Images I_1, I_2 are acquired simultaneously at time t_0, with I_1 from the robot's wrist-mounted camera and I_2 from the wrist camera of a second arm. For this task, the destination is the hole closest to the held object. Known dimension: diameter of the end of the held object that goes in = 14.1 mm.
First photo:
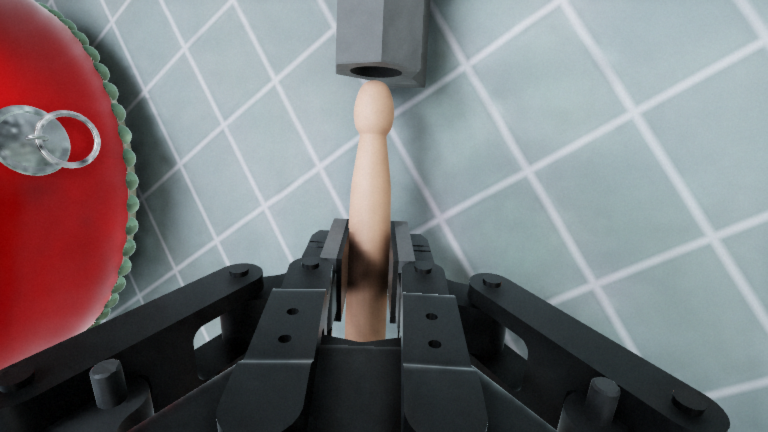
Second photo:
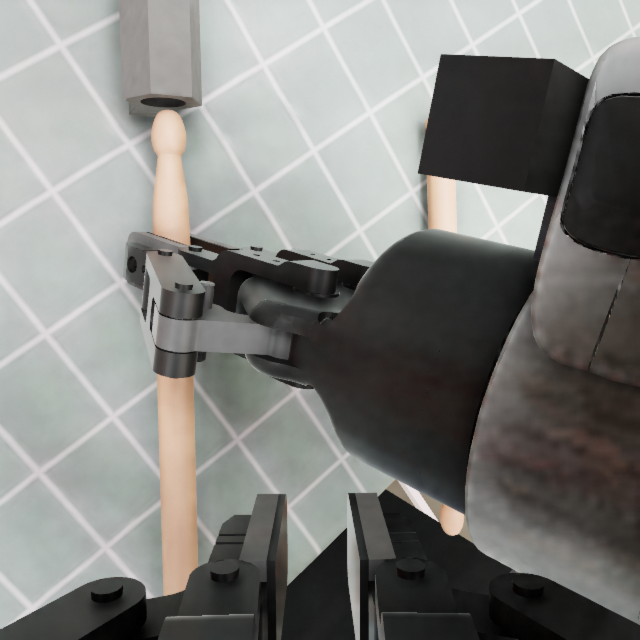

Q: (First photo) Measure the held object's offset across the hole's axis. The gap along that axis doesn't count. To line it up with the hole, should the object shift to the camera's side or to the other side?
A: the other side
